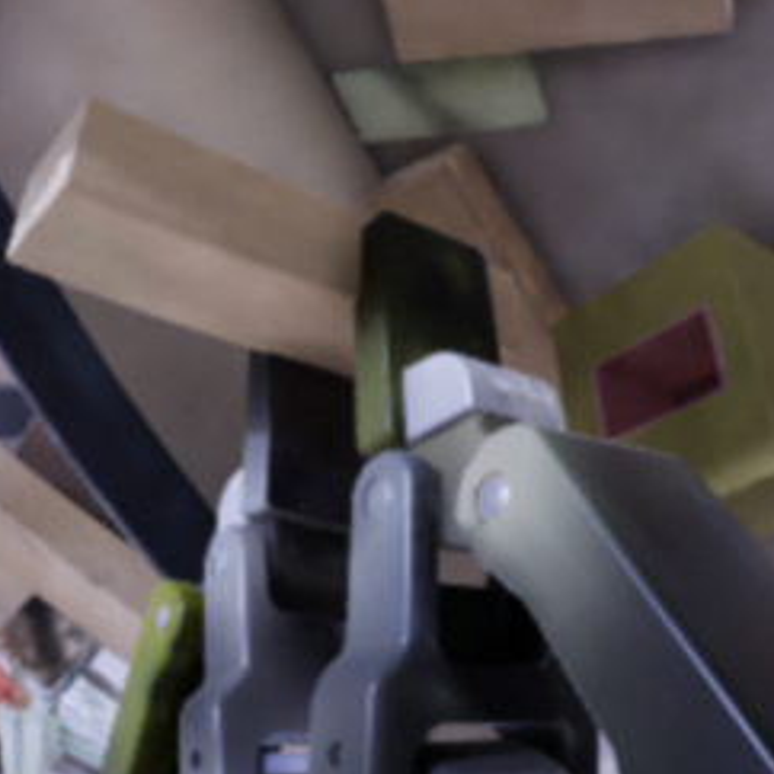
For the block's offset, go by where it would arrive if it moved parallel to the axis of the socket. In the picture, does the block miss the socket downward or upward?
It misses downward in the picture.
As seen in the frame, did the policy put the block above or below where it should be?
Below
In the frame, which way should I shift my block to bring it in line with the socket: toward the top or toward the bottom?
top
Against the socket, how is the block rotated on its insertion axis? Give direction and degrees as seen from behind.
Clockwise 4°
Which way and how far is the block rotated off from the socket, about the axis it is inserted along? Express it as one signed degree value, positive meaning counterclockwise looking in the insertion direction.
-4°
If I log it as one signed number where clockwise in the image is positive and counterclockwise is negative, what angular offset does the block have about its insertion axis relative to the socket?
4°
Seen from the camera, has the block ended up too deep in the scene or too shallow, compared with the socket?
Too deep
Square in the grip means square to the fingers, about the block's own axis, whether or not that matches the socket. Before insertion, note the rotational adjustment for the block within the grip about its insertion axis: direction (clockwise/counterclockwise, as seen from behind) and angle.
Counterclockwise, 6°
